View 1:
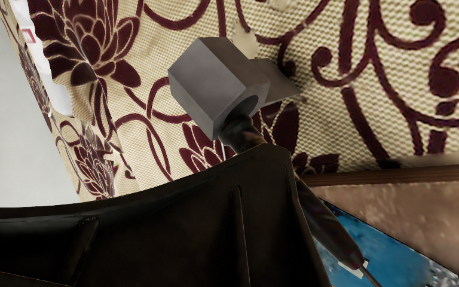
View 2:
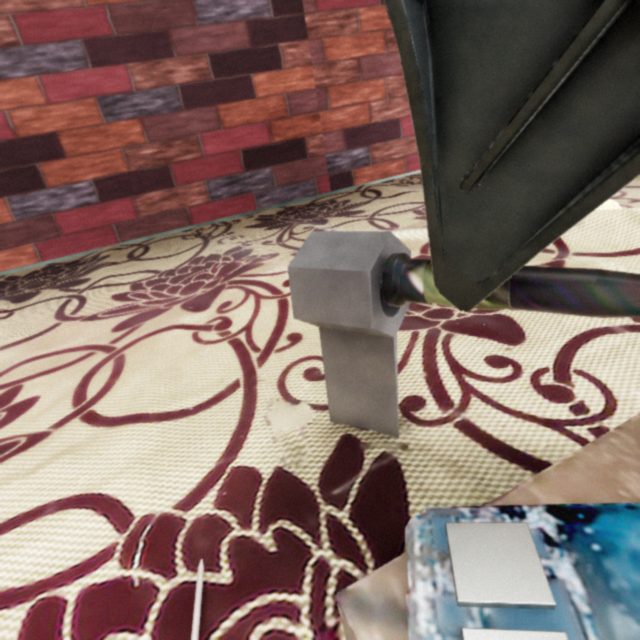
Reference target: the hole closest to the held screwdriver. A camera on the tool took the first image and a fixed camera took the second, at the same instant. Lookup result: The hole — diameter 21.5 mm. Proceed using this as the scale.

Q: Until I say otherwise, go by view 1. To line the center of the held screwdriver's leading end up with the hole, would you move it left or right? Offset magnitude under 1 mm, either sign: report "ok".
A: Right
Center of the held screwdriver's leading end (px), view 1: (232, 126)
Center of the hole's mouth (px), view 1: (241, 112)
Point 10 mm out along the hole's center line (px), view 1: (255, 127)
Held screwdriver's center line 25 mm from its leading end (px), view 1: (268, 166)
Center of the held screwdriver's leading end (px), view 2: (392, 279)
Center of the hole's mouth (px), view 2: (393, 287)
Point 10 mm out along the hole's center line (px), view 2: (420, 289)
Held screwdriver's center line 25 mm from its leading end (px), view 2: (467, 284)
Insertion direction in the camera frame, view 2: [-0.83, -0.11, 0.54]
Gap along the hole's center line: 2.2 mm
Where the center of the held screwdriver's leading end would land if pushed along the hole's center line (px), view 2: (386, 279)
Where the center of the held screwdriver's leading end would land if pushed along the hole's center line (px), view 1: (229, 122)
